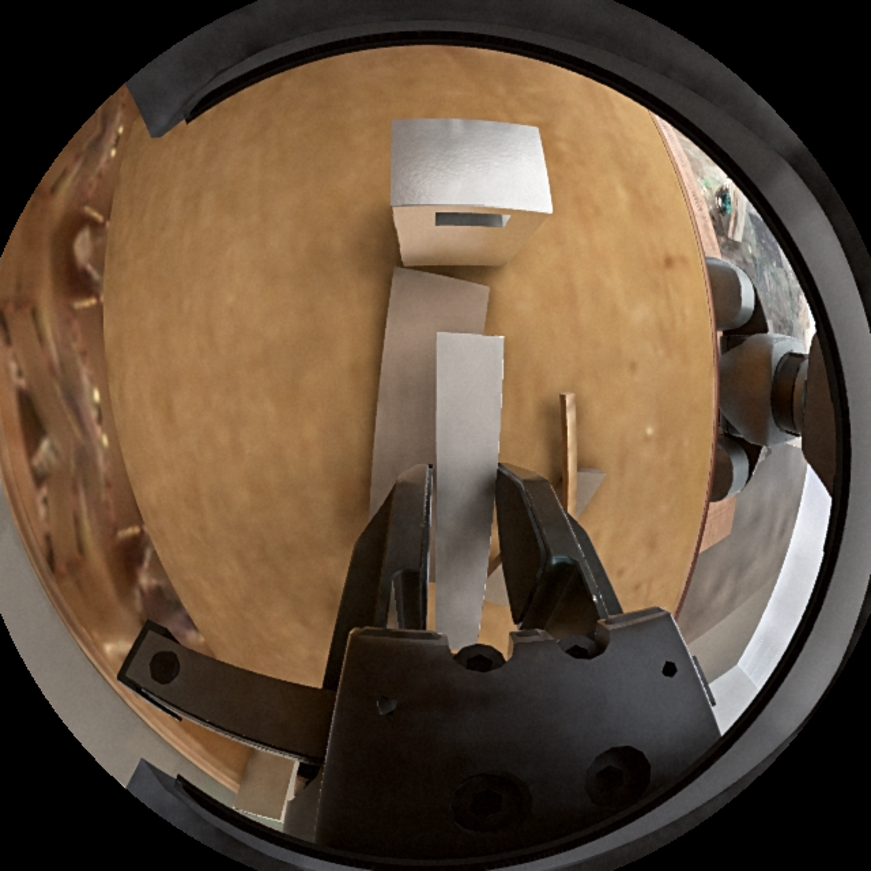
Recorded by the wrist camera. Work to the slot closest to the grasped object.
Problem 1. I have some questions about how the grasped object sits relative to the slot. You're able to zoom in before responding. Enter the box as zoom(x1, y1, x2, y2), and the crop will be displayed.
zoom(270, 160, 750, 640)
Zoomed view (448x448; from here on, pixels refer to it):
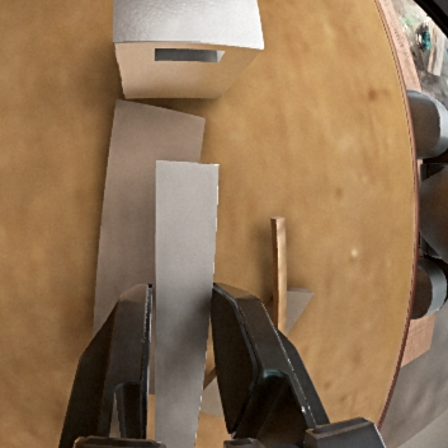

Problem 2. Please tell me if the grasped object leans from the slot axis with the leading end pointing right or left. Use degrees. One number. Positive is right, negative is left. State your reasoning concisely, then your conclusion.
Leading end at [187, 162]
50 mm back along its center line: [181, 306]
If it were straight, that would be at [189, 307]
The difference has a component of 7.9 px left
At about 2.8 px/mm, that's 7.9 / 2.8 = 2.8 mm
Its rear end leans asin(2.8 / 50) = 3° that way, so its leading end points right
Final answer: +3

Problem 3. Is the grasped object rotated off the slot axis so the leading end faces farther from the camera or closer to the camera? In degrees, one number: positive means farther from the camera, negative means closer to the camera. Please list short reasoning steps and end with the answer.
If it were straight, the grasped object would be seen about 85° from end-on
It's seen about 85° from end-on
Its rear end leans 85 - 85 = 0°
Final answer: 0

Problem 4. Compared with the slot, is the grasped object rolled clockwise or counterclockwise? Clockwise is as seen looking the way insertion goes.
counterclockwise

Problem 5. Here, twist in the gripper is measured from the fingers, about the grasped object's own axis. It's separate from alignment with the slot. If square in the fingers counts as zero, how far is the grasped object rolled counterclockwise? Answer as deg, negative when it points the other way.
+8

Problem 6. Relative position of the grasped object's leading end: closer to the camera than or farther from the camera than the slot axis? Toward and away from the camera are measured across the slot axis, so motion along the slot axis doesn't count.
farther
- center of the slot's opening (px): [188, 55]
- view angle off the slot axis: 64°
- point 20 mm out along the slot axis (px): [191, 110]
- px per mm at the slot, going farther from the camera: 1.2
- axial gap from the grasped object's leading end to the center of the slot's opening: 36.4 mm
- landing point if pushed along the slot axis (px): [183, 60]
